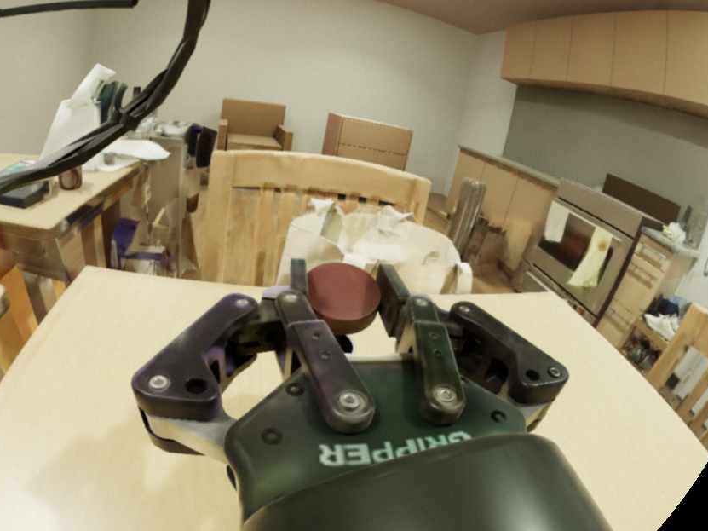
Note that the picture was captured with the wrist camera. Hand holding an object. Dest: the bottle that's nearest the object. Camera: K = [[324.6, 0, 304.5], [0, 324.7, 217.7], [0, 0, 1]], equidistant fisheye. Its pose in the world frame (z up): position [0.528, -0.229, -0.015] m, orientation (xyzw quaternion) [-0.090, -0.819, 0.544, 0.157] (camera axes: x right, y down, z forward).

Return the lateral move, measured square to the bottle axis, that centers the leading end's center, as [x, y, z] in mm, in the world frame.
[-4.5, -6.4, 0.0]

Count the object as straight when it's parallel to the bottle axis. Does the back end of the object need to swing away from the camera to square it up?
Yes

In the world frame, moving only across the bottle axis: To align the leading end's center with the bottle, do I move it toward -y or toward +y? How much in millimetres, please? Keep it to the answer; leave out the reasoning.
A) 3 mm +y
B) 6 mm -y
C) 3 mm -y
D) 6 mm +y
B

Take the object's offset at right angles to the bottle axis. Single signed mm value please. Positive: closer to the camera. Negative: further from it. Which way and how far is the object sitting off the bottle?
8

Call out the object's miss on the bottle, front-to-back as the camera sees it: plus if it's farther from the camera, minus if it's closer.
-8 mm

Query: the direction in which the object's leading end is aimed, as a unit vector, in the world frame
[-0.13, -0.20, -0.97]
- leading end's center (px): [338, 302]
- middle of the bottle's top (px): [327, 343]
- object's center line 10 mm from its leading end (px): [341, 289]
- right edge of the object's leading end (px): [377, 312]
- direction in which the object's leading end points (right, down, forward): [-0.10, 0.82, 0.56]
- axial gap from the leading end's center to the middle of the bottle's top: 36 mm
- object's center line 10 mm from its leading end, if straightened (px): [342, 286]
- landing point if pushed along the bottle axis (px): [325, 351]
